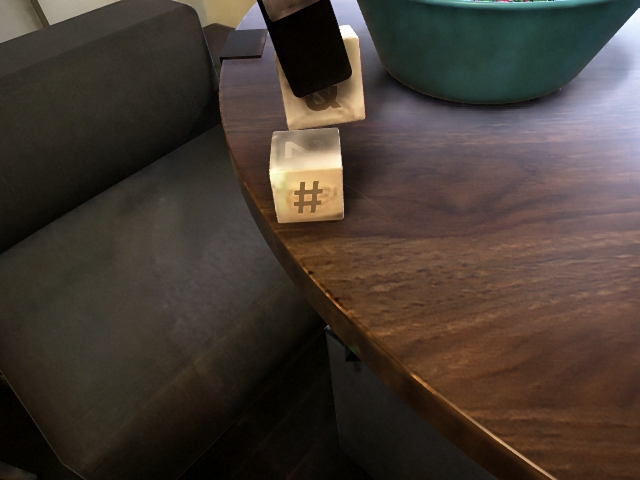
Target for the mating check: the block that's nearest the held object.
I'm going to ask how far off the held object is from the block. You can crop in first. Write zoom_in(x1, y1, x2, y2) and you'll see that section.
zoom_in(240, 30, 450, 240)
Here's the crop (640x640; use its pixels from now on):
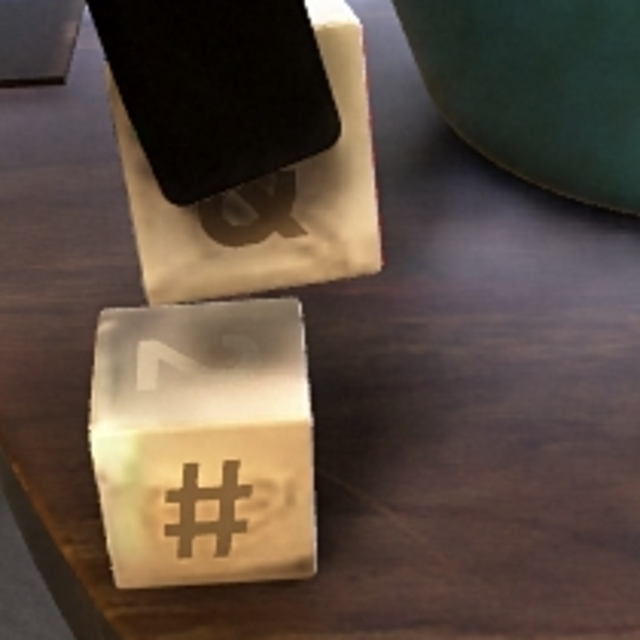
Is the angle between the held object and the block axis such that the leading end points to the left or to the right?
right
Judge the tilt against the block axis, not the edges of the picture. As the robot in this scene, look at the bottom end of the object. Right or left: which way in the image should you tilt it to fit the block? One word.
left
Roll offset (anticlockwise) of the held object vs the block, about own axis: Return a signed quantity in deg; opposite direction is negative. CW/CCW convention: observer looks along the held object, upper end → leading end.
3
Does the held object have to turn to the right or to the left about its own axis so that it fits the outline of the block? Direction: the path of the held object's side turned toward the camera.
left
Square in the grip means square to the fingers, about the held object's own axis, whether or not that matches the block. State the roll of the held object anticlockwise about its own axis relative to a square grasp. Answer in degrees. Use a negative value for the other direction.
-1
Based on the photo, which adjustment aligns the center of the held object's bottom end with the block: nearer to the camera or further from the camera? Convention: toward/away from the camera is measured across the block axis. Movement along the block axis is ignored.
nearer
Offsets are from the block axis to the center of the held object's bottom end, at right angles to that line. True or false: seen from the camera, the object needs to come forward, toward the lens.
True
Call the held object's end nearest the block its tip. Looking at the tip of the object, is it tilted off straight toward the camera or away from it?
Toward
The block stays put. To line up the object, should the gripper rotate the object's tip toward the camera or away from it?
Rotate the tip 13° away from the camera.
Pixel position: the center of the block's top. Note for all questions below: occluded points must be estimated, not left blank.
(198, 359)
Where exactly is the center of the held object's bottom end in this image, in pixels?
(258, 256)
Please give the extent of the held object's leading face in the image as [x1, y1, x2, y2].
[146, 208, 384, 311]
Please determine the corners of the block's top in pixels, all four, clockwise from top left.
(97, 306), (300, 293), (312, 417), (85, 432)
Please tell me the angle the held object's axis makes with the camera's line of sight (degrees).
72
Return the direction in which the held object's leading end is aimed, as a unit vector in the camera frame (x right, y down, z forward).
[0.14, 0.83, 0.54]
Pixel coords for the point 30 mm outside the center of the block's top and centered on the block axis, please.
(178, 153)
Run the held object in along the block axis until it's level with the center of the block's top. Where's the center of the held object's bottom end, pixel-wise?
(263, 340)
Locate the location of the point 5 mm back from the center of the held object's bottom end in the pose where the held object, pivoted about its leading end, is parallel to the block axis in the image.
(256, 222)
